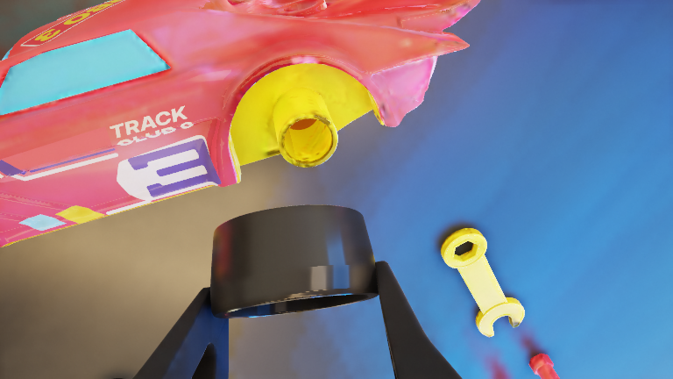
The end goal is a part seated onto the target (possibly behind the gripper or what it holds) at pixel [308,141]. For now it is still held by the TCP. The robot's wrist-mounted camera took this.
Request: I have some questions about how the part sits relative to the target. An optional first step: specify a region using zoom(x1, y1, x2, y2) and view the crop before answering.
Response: zoom(170, 40, 470, 340)
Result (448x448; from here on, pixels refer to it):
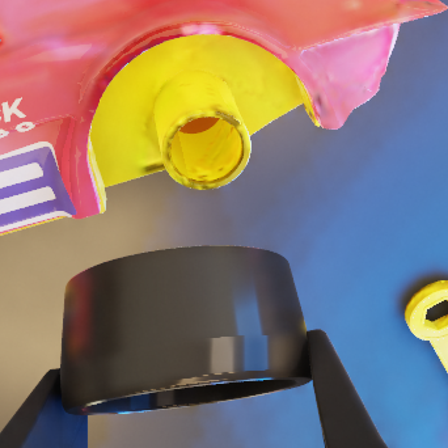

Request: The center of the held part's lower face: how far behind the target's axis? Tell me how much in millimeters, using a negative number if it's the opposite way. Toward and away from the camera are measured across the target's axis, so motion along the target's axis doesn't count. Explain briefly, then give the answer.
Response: Leading end at (179, 279), target at (207, 151)
Gap along the axis ≈ 26.0 mm
Pushed straight on, it lands at (168, 211)
Its miss has a component of 49.3 px away from the viewer
Scale that way ≈ 3.83 px/mm
Offset = 49.3 / 3.83 = 12.9 mm
Answer: 12.9

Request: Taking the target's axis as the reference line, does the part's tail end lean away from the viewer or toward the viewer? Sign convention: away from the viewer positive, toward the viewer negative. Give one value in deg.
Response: 37
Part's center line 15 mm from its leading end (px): (187, 355)
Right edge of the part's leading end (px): (289, 265)
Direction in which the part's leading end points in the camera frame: [-0.13, -0.94, 0.32]
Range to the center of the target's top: 14.9 cm
